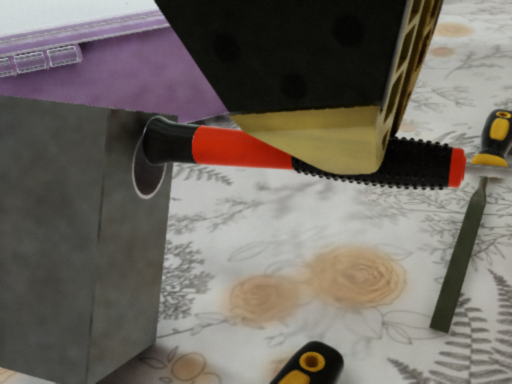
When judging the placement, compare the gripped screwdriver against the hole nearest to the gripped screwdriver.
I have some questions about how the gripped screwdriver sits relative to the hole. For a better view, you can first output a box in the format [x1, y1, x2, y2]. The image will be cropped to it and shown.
[120, 20, 350, 250]
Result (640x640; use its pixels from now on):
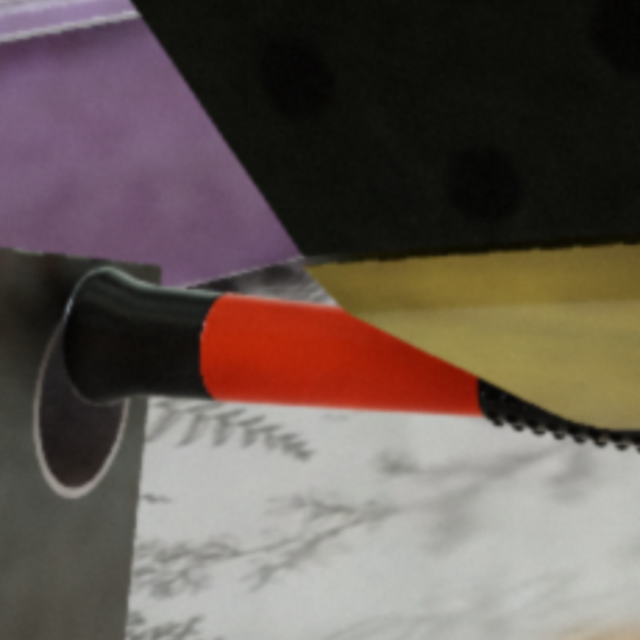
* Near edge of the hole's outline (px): (40, 393)
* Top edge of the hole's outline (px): (96, 306)
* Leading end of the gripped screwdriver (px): (91, 335)
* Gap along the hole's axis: 2.1 mm
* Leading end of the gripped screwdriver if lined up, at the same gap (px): (100, 400)
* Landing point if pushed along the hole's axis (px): (75, 333)
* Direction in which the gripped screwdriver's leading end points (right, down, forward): [-0.93, -0.11, 0.35]
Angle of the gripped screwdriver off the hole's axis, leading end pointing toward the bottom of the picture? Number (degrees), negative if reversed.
2.0
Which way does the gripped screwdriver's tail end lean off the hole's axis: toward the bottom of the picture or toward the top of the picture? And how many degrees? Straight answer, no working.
Up, 2.0 deg
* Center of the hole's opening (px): (85, 397)
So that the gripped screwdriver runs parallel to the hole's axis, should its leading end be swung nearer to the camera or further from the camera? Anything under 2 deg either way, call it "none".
Nearer
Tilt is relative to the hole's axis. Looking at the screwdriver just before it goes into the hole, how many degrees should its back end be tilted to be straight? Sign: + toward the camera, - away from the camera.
-3.6°
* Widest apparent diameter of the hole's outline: 183 px
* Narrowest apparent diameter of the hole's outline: 85 px
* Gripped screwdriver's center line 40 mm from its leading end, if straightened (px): (423, 379)
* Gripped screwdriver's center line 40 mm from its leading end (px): (418, 365)
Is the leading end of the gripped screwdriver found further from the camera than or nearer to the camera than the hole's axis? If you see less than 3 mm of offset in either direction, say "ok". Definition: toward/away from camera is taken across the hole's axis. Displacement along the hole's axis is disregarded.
Nearer
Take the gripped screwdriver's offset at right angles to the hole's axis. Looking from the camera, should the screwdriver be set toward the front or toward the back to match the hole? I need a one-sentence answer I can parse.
It should be set toward the back.
